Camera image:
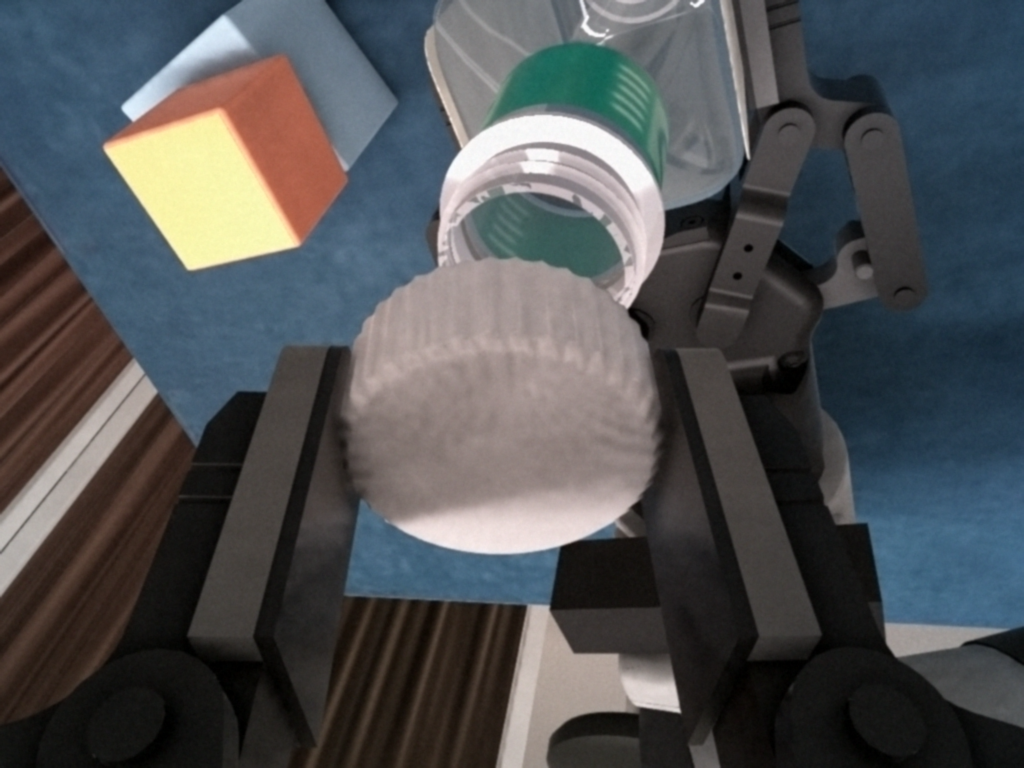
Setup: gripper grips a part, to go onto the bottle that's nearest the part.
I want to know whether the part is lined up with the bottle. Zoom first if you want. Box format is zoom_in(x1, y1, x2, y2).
zoom_in(220, 30, 850, 660)
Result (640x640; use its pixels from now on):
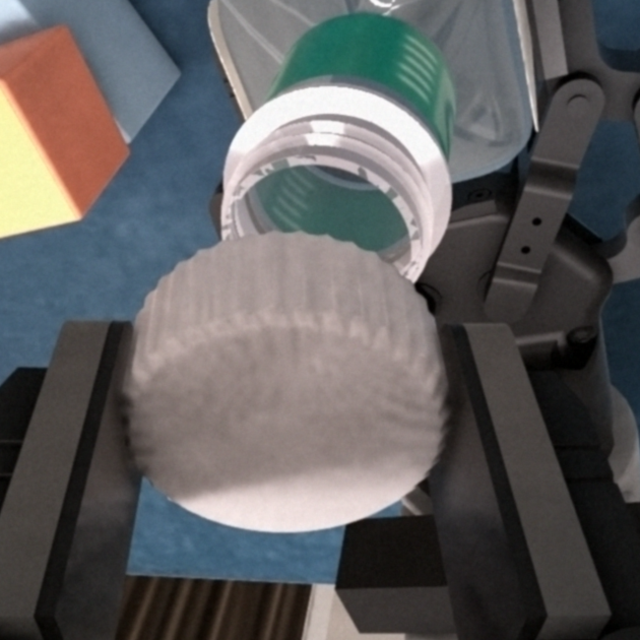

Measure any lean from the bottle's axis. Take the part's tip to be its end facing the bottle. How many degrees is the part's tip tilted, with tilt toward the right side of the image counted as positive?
-11°

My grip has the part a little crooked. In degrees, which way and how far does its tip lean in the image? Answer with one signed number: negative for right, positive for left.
11°

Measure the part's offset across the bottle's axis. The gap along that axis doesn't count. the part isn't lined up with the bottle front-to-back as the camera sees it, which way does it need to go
back, away from the camera

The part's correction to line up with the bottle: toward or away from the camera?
Away
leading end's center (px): (285, 356)
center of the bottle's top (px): (319, 248)
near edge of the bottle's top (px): (345, 159)
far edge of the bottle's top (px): (297, 321)
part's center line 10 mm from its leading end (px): (285, 416)
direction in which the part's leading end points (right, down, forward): [-0.01, -0.68, 0.73]
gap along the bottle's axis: 27 mm
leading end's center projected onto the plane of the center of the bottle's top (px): (321, 234)
